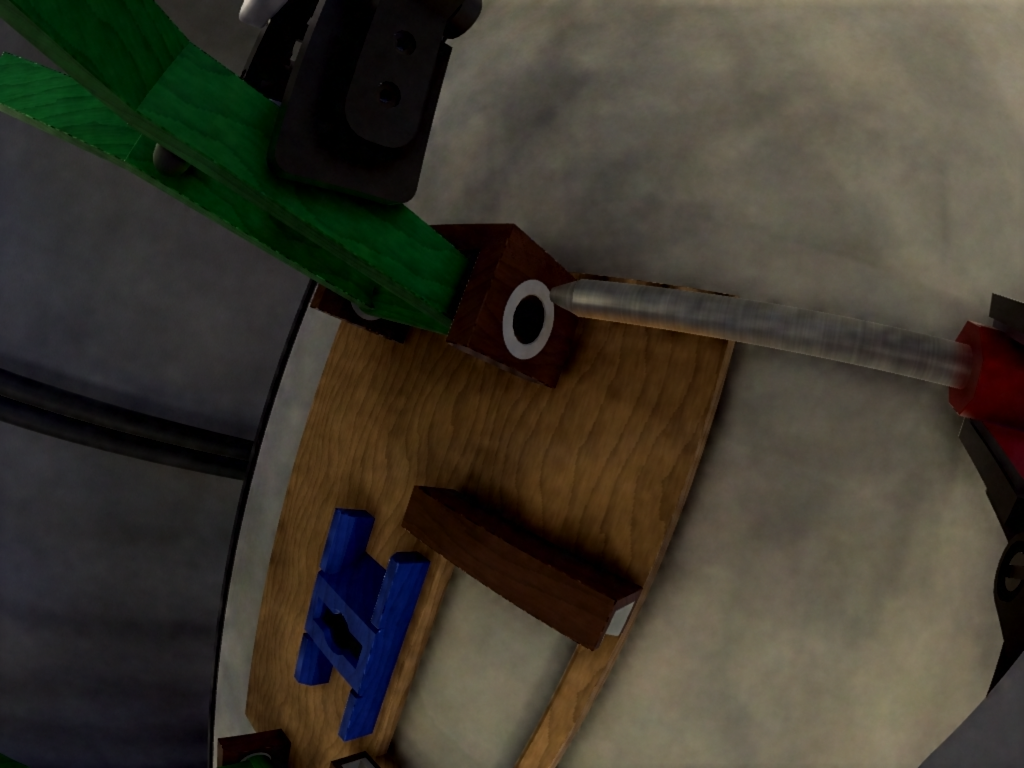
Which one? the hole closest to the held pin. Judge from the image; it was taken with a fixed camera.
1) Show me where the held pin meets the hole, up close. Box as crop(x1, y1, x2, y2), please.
crop(480, 160, 700, 380)
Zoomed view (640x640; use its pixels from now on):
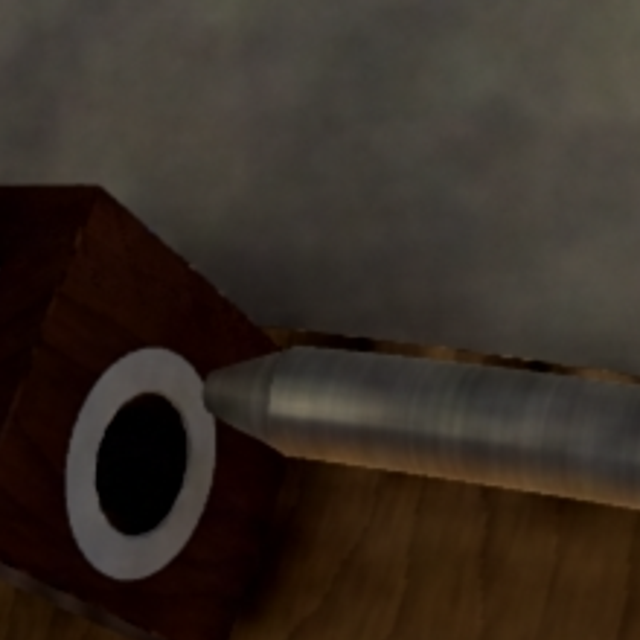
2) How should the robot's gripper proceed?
Tilt the held pin's back end 6° closer to the camera, pivoting on its leading end. Shift the held pin 7 mm down in the image and 2 mm farther from the camera. Then push it straight in.
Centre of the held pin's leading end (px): x=210, y=391
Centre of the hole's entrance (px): x=143, y=464
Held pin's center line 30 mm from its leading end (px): x=559, y=435
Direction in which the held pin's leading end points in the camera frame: [-0.83, -0.19, 0.53]
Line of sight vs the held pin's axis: 61°
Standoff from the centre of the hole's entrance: 8 mm
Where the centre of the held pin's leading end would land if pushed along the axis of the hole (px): x=138, y=381
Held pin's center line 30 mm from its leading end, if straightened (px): x=544, y=444
